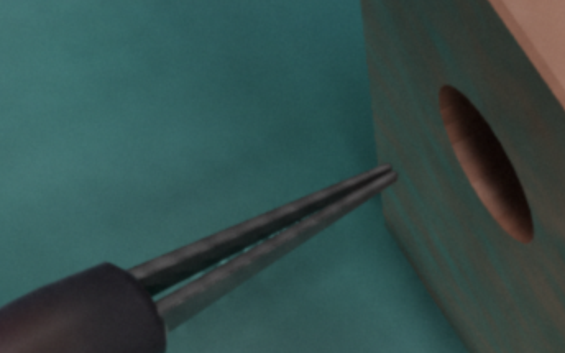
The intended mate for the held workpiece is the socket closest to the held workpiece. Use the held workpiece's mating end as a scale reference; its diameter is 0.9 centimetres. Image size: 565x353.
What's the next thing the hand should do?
Swing the held workpiece's rear end 9.4° away from the camera, pivoting on its leading end. Shift the held workpiece 3.1 mm down in the image and 4.6 mm towards the camera. Then guide it straight in.
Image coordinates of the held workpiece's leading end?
(393, 170)
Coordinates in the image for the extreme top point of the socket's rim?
(442, 85)
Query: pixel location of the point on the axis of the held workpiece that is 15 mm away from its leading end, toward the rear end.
(231, 257)
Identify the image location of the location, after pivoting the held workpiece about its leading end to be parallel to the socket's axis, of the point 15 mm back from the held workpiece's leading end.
(226, 257)
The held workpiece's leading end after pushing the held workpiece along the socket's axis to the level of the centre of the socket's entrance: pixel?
(454, 139)
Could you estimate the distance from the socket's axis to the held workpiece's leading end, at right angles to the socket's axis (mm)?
5.5
